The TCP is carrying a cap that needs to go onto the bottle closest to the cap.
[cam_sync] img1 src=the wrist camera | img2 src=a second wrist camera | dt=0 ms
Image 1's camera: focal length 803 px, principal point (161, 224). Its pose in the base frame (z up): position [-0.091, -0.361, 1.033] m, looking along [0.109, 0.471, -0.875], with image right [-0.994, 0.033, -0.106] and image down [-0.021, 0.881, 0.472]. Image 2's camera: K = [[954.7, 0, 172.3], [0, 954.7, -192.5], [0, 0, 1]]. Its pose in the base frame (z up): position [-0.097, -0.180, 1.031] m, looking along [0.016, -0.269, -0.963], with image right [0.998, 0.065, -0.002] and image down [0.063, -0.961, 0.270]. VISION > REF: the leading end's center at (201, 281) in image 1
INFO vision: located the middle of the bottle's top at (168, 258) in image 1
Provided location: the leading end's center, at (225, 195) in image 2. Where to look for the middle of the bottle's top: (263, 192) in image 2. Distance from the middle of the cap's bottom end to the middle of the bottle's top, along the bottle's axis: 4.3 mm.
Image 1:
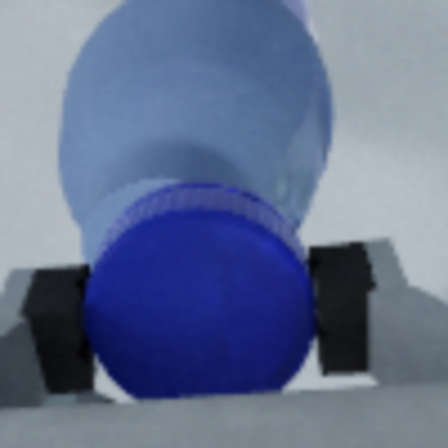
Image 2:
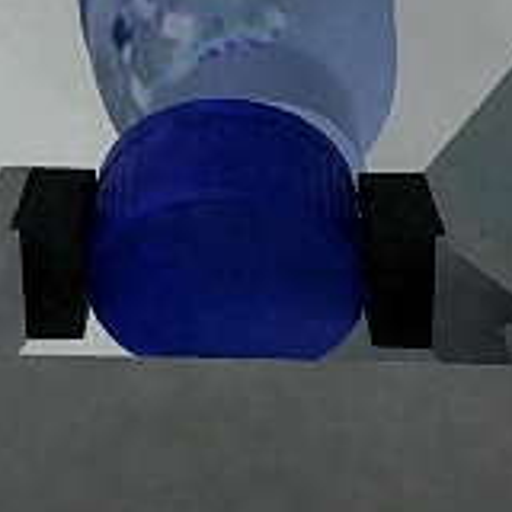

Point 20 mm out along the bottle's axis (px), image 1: (157, 317)
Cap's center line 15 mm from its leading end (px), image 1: (198, 313)
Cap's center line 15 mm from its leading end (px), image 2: (226, 279)
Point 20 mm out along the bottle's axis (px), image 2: (276, 285)
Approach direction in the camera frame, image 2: [0.00, -0.27, 0.96]
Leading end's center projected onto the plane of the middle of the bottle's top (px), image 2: (224, 177)
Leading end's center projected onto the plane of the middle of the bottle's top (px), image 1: (202, 269)
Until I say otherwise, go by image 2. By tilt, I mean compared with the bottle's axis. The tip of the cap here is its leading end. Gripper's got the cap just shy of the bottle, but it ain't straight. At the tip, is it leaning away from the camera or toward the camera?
Toward
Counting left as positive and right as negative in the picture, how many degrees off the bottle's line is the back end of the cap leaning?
3°
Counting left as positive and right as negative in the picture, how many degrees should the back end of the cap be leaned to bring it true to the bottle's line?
-3°
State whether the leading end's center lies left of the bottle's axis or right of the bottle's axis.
Left
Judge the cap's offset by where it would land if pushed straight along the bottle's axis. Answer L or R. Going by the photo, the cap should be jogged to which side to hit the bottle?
R
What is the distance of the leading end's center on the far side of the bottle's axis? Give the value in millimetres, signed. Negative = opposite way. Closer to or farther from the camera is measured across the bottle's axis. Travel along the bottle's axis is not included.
-3
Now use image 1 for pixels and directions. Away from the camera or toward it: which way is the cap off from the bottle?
away
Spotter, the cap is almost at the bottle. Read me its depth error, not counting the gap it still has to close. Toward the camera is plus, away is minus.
-1 mm
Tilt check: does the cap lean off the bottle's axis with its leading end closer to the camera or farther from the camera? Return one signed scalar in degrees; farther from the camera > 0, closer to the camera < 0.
11
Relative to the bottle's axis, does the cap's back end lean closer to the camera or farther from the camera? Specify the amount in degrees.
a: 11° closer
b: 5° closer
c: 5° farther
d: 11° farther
a
